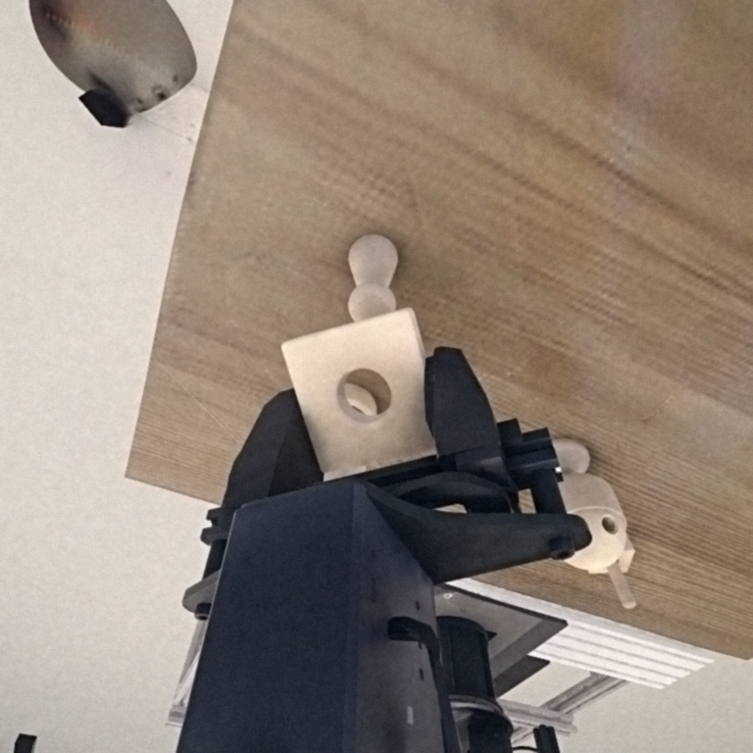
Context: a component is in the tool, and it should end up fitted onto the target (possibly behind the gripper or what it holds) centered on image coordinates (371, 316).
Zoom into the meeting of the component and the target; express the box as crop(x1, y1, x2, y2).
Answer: crop(210, 240, 450, 480)
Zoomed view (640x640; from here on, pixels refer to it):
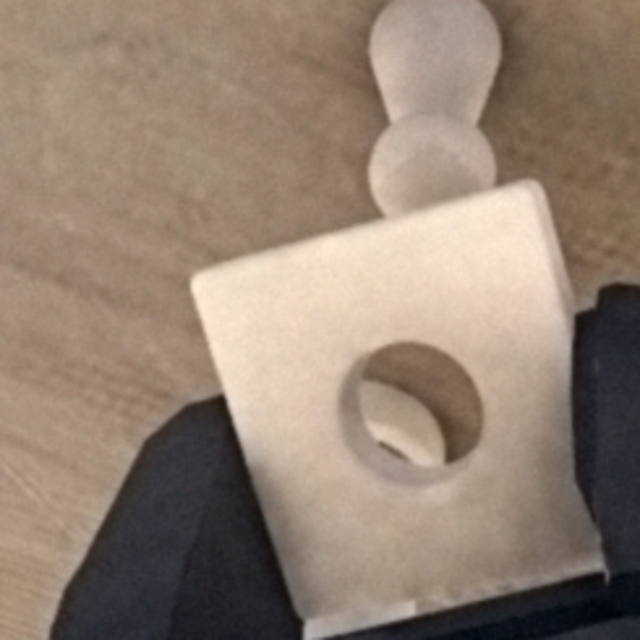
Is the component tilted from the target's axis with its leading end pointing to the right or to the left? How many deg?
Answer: 12.7° right
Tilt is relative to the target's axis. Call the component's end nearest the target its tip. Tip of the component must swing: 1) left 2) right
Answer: 1
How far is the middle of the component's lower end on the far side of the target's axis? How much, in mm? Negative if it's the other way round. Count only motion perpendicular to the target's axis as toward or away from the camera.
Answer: +3.4
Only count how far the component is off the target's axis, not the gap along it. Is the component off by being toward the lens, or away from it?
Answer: Away from the lens, 3.4 mm.
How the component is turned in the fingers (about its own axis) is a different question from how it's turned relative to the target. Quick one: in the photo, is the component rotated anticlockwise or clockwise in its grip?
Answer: It's rotated clockwise in its grip.
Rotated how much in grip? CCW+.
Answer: -2.4°
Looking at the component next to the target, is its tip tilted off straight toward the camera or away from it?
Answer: Its tip is tilted off away from the camera.
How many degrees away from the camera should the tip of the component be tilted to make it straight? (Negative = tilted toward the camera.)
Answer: -23.5°
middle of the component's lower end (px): [425, 396]
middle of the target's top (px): [431, 203]
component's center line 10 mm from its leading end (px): [406, 415]
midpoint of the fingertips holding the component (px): [430, 398]
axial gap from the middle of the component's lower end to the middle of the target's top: 44.2 mm
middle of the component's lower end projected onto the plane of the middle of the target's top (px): [429, 222]
